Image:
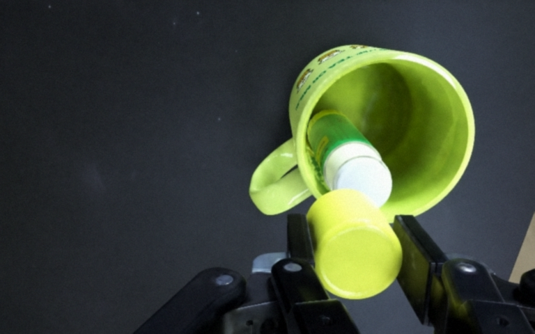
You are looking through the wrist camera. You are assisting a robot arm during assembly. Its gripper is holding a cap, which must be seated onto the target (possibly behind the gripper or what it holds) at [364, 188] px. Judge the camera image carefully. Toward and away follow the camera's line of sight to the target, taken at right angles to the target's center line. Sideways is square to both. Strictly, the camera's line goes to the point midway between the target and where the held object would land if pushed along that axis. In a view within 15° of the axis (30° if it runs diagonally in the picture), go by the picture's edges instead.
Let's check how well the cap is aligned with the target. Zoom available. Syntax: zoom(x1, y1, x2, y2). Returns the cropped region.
zoom(220, 124, 430, 334)
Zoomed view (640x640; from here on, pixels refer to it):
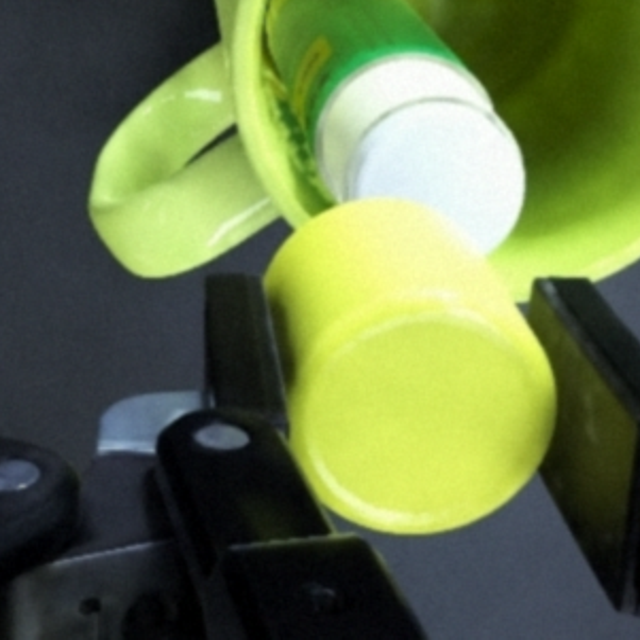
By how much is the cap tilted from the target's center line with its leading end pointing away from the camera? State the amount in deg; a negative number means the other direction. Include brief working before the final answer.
Leading end at (375, 308)
20 mm back along its center line: (405, 380)
If it were straight, that would be at (405, 383)
The difference has a component of 2.8 px nearer to the camera
At about 7.68 px/mm, that's 2.8 / 7.68 = 0.4 mm
Its tail end leans asin(0.4 / 20) = 1° that way, so its leading end points further from the camera
So: +1
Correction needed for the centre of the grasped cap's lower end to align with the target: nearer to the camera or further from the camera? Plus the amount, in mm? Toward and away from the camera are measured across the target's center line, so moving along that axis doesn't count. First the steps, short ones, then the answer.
Leading end at (375, 308), target at (439, 195)
Gap along the axis ≈ 22.8 mm
Pushed straight on, it lands at (349, 240)
Its miss has a component of 2.7 px further from the camera
Scale that way ≈ 6.34 px/mm
Offset = 2.7 / 6.34 = 0.4 mm
So: Nearer, 0.4 mm
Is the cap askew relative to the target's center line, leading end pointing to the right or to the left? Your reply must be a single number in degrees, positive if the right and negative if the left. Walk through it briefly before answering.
Leading end at (375, 308)
20 mm back along its center line: (405, 380)
If it were straight, that would be at (405, 383)
The difference has a component of 1.6 px to the right
At about 8.68 px/mm, that's 1.6 / 8.68 = 0.2 mm
Its tail end leans asin(0.2 / 20) = 1° that way, so its leading end points to the left
So: -1
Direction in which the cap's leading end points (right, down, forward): [-0.01, -0.29, 0.96]
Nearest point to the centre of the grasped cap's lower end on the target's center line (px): (478, 258)
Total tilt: 1°
